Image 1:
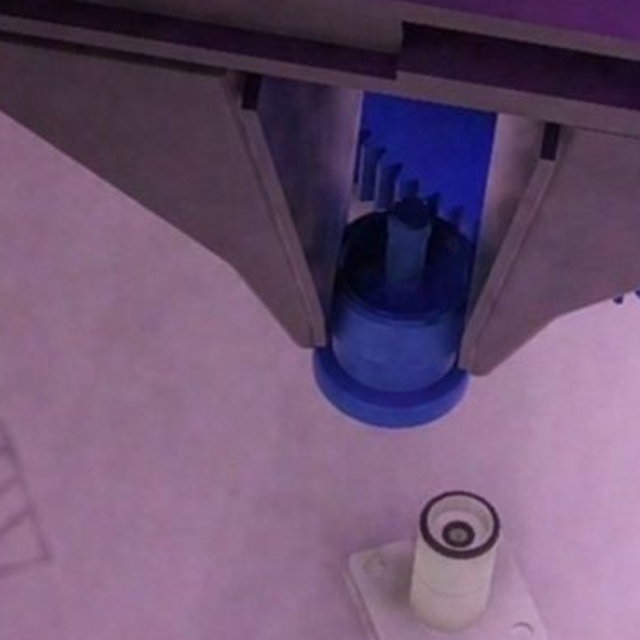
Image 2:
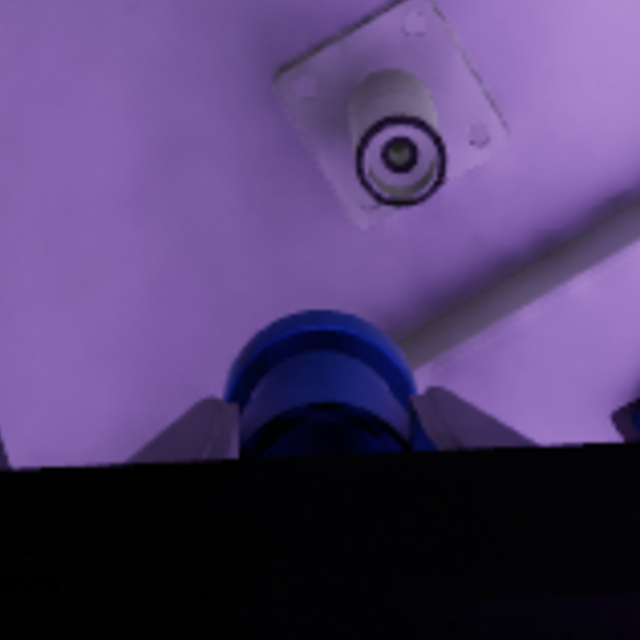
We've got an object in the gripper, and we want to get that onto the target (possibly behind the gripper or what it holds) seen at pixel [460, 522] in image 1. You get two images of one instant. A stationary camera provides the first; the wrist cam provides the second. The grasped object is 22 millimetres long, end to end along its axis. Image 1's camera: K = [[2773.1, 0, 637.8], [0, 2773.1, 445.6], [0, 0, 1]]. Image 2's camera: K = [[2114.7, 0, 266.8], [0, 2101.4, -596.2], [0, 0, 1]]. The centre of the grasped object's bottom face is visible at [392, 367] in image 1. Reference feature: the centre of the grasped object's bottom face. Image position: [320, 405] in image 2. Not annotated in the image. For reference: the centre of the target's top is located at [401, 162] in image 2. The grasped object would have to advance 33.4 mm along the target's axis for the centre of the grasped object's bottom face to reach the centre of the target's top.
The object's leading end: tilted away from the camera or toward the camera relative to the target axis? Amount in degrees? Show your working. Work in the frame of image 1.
Leading end at [392, 367]
20 mm back along its center line: [408, 228]
If it were straight, that would be at [407, 228]
The difference has a component of 0.2 px away from the camera
At about 8.88 px/mm, that's 0.2 / 8.88 = 0.0 mm
Its back end leans asin(0.0 / 20) = 0° that way
=> 0°
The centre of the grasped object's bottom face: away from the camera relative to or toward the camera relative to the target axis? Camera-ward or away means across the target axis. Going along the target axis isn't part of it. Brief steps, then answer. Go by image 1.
Image 1: leading end at [392, 367], target at [460, 522]
Image 2: leading end at [320, 405], target at [401, 162]
Let g be the gap along the axis, d the offset away from image 1's camera, and s the offset to the right in image 1
s ≈ -8.6 mm
In image 1 it looks 13.2 mm out along the axis: 0.56 g + 0.83 d + 0.02 s = 13.2
In image 2 it looks 15.8 mm out along the axis: 0.32 g - 0.94 d + 0.11 s = 15.8
Solving: g = 33.4 mm, d = -6.4 mm
=> Toward
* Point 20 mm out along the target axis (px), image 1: [478, 409]
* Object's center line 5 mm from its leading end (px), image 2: [322, 436]
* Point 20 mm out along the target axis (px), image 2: [416, 244]
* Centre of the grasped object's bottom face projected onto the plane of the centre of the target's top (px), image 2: [311, 240]
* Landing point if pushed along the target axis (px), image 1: [369, 563]
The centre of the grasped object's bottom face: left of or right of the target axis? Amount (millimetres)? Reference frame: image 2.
Left, 8.9 mm
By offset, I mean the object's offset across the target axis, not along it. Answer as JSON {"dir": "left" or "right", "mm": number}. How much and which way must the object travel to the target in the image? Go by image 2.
{"dir": "right", "mm": 8.9}
